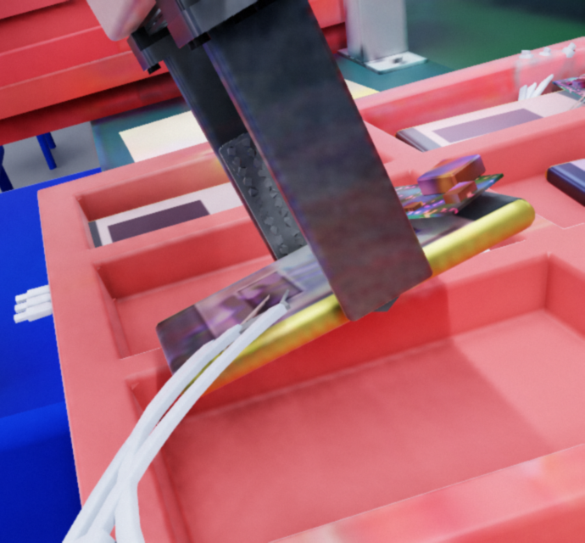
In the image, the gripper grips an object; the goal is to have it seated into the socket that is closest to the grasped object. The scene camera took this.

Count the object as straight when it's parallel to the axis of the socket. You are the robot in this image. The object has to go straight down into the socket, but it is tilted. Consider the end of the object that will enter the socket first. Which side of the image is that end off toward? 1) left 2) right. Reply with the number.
2
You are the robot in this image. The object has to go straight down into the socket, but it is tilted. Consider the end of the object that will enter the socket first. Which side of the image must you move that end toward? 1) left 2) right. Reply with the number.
1
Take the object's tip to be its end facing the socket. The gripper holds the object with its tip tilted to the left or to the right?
The tip is tilted to the right.
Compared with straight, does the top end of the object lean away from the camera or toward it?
away
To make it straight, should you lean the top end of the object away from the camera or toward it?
toward
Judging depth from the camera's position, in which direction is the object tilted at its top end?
Away from the camera's position
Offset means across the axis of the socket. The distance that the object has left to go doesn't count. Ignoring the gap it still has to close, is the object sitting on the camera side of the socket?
No
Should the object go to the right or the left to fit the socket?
It should go to the right.
